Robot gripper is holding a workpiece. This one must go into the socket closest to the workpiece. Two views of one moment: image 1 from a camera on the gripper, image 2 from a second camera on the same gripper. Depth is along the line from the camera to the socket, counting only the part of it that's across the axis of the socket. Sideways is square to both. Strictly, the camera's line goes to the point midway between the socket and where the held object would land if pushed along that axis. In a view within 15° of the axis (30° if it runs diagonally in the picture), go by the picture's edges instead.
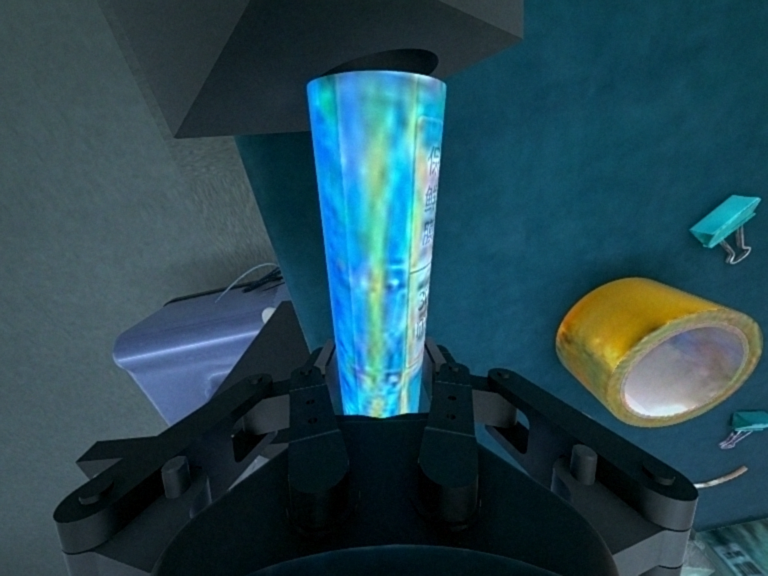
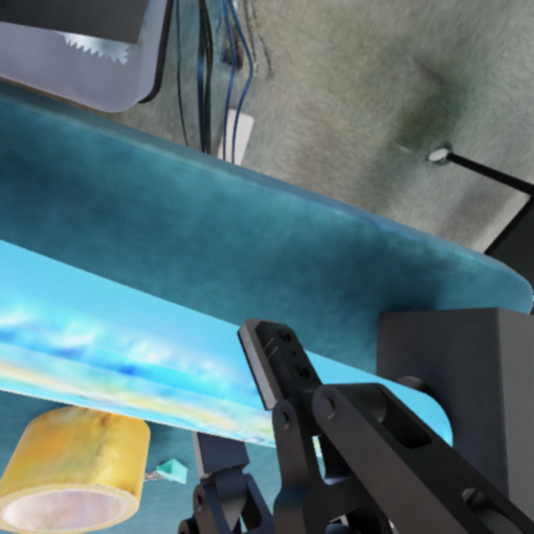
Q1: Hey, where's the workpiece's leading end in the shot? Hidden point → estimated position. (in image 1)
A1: (376, 88)
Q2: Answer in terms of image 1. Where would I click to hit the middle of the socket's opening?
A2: (372, 82)
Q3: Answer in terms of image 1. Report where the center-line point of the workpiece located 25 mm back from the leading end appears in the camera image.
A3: (377, 169)
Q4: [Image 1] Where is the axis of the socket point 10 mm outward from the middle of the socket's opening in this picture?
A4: (378, 113)
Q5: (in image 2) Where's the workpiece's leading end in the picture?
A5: (414, 431)
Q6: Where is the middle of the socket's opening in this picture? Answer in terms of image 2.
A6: (412, 416)
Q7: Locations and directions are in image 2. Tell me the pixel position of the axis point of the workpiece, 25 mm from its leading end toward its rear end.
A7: (385, 423)
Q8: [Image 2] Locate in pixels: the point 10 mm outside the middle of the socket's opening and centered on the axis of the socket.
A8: (400, 415)
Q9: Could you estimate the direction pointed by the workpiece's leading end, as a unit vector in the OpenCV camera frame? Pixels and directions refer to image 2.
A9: [0.85, 0.39, 0.36]
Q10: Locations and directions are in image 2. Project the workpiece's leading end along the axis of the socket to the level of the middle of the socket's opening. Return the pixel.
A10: (420, 431)
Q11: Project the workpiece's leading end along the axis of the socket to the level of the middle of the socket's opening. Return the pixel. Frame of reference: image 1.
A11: (374, 72)
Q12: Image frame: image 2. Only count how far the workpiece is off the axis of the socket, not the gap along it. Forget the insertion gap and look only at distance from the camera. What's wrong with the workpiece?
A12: Too close to the camera.
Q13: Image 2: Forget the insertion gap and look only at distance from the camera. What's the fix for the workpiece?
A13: Move it away from the camera.
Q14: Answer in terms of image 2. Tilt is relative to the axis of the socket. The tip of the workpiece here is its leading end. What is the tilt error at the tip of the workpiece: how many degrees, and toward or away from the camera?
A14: 8.0° away from the camera
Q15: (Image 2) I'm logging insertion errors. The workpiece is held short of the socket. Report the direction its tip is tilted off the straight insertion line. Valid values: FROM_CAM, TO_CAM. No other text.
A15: FROM_CAM
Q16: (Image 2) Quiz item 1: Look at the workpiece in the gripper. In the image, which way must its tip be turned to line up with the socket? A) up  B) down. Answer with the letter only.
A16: A
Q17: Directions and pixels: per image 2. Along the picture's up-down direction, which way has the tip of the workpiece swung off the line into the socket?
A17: Downward
